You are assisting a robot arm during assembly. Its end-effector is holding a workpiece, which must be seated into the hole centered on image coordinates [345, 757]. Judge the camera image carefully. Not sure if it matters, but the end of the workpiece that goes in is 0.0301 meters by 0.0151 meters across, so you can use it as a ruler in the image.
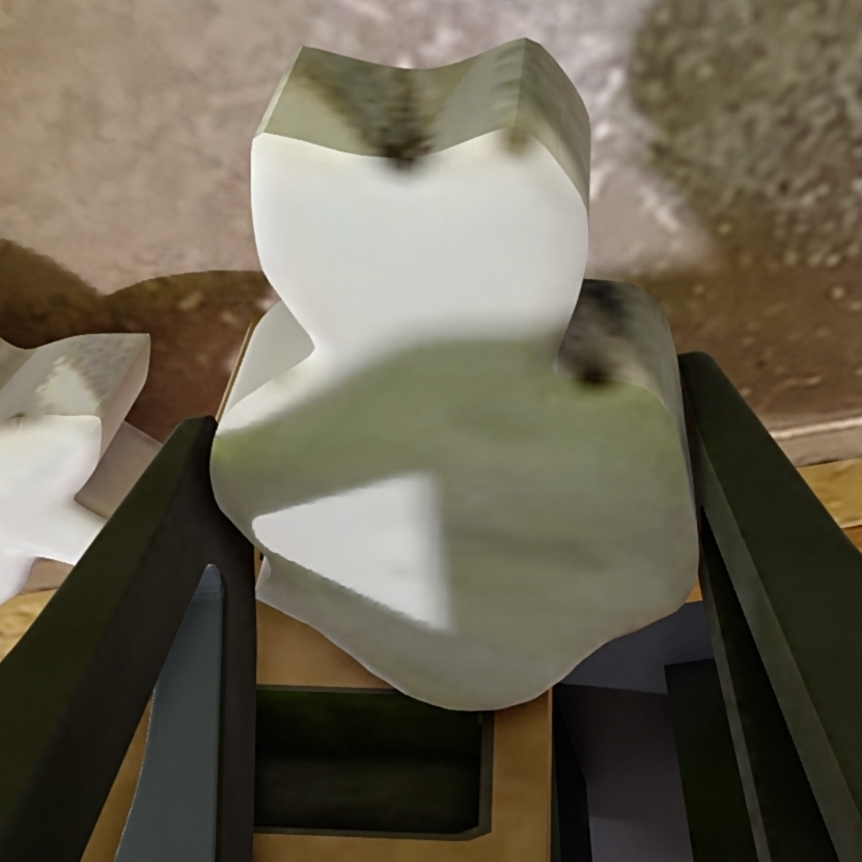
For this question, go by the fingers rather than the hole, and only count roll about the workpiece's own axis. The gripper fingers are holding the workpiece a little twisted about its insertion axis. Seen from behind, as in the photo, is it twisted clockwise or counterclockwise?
Clockwise
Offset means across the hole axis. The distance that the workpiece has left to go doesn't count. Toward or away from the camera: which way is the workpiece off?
Away from the camera
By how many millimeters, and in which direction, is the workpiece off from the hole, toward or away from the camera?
10.2 mm away from the camera
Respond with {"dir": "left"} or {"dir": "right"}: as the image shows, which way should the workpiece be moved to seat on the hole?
{"dir": "left"}
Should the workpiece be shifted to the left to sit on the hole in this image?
Yes
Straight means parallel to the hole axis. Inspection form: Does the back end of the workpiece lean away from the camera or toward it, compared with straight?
The back end leans 3.8° toward the camera.
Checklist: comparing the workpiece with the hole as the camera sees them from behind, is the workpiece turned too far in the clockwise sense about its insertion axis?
Yes
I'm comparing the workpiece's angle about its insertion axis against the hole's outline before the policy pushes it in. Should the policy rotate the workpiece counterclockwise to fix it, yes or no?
Yes.
